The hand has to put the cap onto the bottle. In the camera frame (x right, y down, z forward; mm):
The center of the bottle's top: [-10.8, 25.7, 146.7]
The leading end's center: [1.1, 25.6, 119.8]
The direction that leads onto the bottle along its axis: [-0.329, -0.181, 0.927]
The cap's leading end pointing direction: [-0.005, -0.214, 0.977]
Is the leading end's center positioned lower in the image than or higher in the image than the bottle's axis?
higher

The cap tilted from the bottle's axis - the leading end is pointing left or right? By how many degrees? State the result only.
19° right

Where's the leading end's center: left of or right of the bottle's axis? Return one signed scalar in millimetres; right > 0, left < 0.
3

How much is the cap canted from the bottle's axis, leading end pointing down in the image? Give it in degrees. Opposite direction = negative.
-1
